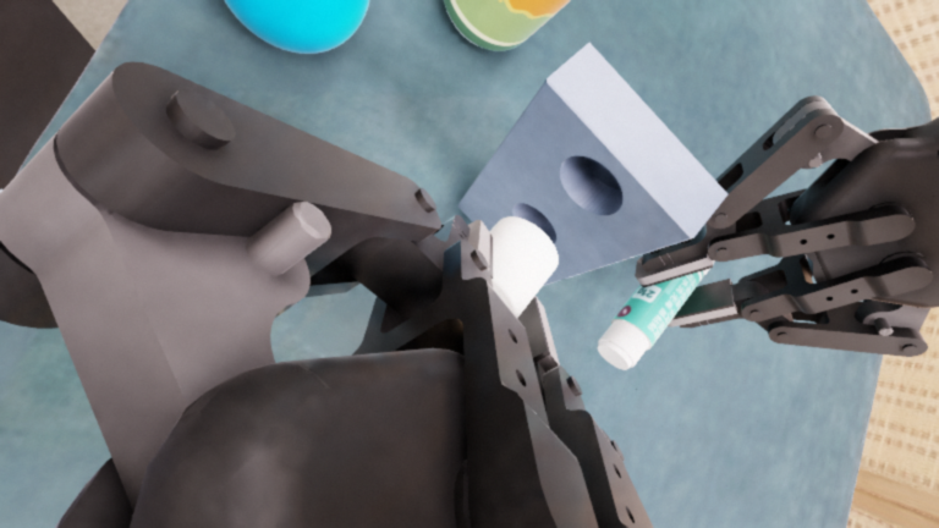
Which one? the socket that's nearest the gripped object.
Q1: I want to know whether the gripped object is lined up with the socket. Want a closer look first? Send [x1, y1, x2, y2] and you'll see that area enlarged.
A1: [440, 130, 660, 350]
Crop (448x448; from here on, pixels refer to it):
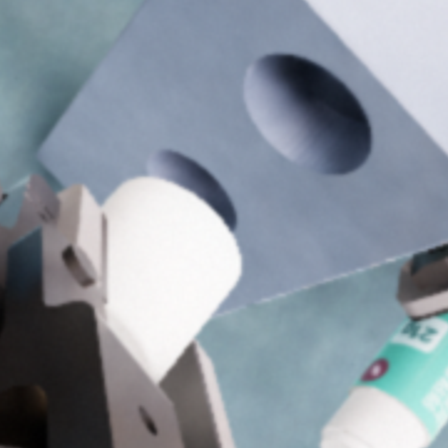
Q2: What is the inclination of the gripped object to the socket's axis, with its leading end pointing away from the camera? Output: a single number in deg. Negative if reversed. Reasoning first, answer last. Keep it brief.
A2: If it were straight, the gripped object would be seen about 65° from end-on
It's seen about 55° from end-on
Its back end leans 65 - 55 = 10° towards the camera, so its leading end points away from the camera
Final answer: +10
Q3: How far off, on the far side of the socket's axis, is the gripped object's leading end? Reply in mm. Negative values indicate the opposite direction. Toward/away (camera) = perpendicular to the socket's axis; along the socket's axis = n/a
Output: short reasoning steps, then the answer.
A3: Leading end at x=175, y=237, socket at x=304, y=116
Gap along the axis ≈ 31.9 mm
Pushed straight in, it lands at x=288, y=120
Its miss has a component of 14.0 px away from the camera
Scale that way ≈ 3.51 px/mm
Offset = 14.0 / 3.51 = 4.0 mm
Final answer: +4.0
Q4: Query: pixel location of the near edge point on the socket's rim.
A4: x=340, y=80
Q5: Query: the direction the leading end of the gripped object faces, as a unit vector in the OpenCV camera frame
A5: [0.60, -0.65, 0.46]
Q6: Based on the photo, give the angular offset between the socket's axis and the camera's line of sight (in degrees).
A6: 53
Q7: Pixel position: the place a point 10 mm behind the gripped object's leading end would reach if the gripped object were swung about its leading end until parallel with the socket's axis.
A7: x=136, y=277
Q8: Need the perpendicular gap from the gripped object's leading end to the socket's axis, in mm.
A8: 4.3
